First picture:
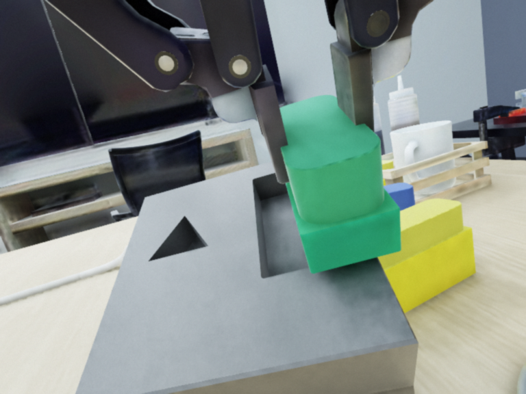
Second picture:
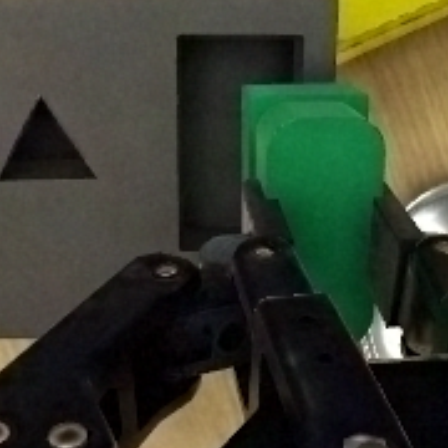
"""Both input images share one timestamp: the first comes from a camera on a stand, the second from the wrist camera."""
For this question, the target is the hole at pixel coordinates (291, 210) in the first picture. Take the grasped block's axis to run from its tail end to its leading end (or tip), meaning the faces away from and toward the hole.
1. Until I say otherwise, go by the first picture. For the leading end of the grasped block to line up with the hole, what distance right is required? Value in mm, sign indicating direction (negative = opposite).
-17.0
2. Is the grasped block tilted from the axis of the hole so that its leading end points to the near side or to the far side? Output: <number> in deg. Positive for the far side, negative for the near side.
-6
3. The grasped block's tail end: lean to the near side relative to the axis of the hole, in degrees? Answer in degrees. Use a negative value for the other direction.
-6
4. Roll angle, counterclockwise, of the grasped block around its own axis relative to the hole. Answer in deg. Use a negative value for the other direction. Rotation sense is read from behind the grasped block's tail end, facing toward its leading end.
2
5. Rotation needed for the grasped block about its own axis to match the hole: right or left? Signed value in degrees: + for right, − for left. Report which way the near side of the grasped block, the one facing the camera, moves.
-2
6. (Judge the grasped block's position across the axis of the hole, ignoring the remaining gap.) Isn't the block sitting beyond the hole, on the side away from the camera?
No
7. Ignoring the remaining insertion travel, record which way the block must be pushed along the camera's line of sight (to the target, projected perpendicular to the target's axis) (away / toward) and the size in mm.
Away, 10.6 mm
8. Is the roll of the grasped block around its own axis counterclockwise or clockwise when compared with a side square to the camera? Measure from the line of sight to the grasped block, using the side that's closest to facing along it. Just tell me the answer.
counterclockwise
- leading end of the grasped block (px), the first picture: (331, 208)
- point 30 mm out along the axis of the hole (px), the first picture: (276, 159)
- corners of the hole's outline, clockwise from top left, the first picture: (252, 179), (313, 162), (350, 257), (261, 279)
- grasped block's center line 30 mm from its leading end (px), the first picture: (319, 146)
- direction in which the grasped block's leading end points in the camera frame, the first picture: [0.27, 0.79, 0.54]
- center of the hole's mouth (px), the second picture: (238, 148)
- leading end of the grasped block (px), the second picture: (296, 191)
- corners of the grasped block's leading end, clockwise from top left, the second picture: (241, 84), (352, 83), (343, 287), (243, 292)
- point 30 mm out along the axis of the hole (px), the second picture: (248, 190)
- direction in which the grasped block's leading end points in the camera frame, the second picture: [-0.01, -0.38, 0.93]
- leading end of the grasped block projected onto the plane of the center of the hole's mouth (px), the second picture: (293, 184)
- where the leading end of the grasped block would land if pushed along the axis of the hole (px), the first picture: (332, 217)
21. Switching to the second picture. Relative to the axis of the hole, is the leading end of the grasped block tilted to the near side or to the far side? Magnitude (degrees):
far side, 5°
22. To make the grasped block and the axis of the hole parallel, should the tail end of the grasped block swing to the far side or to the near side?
far side
